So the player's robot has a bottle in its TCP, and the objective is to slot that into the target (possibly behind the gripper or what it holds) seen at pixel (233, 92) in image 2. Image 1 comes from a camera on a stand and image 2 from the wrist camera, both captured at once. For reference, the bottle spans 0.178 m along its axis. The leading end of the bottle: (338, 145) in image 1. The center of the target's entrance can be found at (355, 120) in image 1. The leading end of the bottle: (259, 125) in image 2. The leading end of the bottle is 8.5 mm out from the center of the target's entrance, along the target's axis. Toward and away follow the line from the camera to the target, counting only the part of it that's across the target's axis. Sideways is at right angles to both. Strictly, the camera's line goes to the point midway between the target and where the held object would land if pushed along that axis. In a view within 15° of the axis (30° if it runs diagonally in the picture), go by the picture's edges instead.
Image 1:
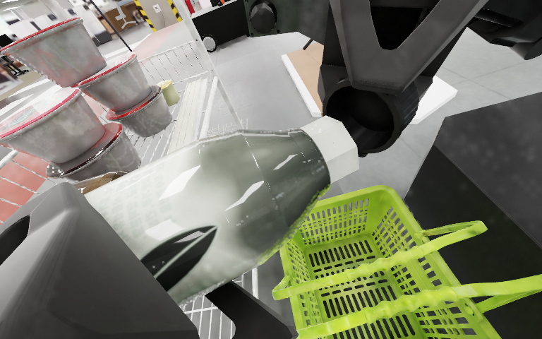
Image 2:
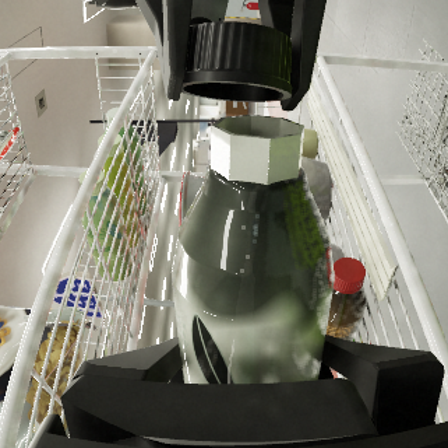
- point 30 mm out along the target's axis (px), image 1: (306, 167)
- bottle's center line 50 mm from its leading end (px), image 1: (230, 200)
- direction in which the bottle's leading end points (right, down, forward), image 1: [0.89, -0.45, 0.06]
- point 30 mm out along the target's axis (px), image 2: (228, 201)
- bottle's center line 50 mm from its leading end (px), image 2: (253, 273)
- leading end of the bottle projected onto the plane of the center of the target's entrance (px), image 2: (260, 95)
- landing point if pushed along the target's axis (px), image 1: (350, 133)
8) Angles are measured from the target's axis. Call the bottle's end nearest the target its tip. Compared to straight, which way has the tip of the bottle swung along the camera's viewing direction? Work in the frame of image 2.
Toward the camera
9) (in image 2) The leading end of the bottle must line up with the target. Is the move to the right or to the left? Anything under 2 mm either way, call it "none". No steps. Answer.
left
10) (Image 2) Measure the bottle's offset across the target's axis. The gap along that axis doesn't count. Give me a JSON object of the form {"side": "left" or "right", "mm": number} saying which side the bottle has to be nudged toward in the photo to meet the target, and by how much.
{"side": "left", "mm": 7.6}
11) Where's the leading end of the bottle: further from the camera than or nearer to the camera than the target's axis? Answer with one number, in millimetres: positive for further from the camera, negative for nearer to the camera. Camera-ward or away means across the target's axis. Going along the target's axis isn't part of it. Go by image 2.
2.2
